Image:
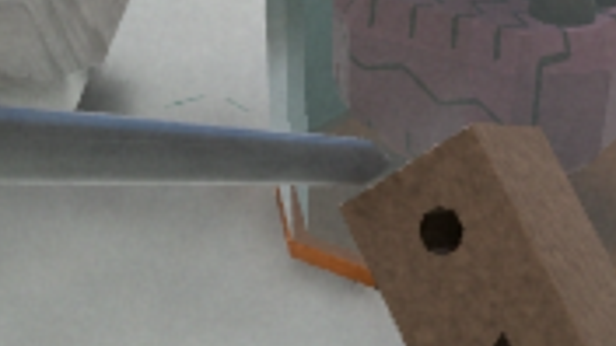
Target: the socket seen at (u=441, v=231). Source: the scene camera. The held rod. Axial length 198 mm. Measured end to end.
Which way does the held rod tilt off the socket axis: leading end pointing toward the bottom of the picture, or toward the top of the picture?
down

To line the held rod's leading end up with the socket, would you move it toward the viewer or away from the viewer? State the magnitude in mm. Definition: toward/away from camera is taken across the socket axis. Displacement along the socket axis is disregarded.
toward, 3.4 mm

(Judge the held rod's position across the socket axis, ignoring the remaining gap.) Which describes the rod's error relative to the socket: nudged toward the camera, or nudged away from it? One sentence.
It's nudged away from the camera.

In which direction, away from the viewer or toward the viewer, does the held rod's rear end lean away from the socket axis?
toward
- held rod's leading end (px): (385, 163)
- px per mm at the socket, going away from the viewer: 6.1
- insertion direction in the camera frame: [0.37, -0.03, 0.93]
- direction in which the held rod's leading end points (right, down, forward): [0.34, 0.00, 0.94]
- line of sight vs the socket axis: 27 degrees
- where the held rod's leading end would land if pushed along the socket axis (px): (414, 162)
